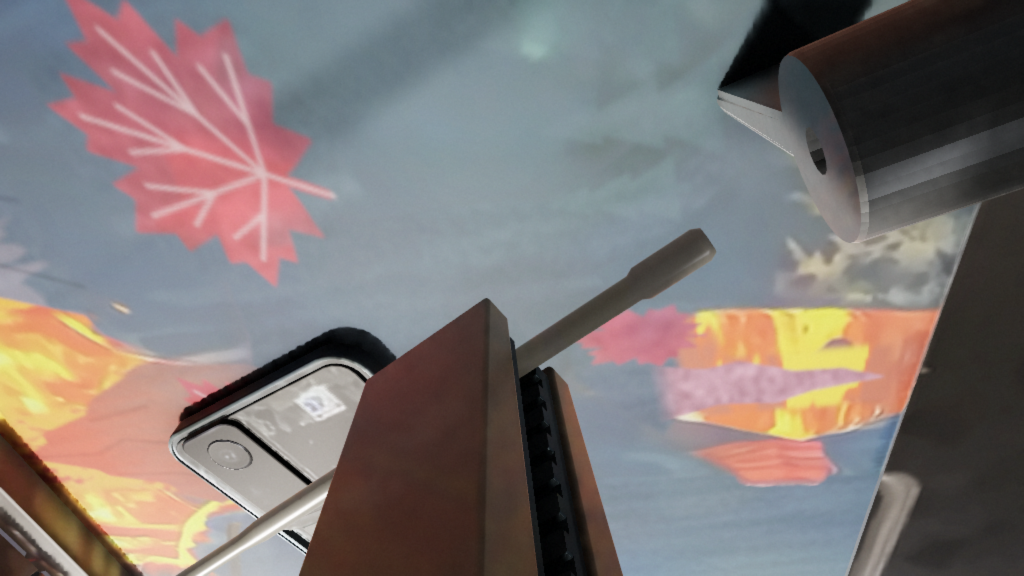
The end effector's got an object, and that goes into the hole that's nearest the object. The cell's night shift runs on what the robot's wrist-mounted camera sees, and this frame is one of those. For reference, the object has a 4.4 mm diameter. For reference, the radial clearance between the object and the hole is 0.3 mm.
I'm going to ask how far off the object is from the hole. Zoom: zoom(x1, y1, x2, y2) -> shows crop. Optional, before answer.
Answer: zoom(410, 20, 920, 530)
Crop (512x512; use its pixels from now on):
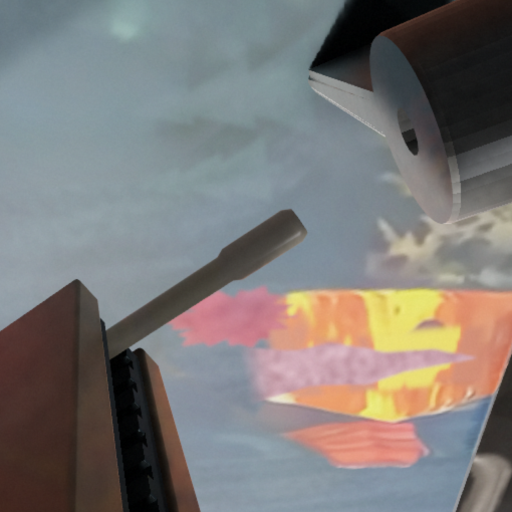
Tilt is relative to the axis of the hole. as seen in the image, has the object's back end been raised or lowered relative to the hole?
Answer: it's been lowered.
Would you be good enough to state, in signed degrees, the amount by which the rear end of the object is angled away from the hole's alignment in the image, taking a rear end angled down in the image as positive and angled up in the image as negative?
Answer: +14°
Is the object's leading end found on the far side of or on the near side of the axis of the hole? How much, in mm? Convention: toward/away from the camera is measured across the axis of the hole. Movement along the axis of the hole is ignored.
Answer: 5.7 mm to the far side
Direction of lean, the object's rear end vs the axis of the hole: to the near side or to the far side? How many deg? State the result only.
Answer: 2° to the near side
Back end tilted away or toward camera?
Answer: toward
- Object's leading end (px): (299, 220)
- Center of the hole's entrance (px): (407, 131)
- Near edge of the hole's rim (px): (413, 128)
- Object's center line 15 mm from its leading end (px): (190, 291)
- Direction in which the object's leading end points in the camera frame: [0.80, -0.55, -0.24]
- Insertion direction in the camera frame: [0.90, -0.33, -0.28]
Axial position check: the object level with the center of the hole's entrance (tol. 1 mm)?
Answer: No
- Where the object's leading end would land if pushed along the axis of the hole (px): (410, 181)
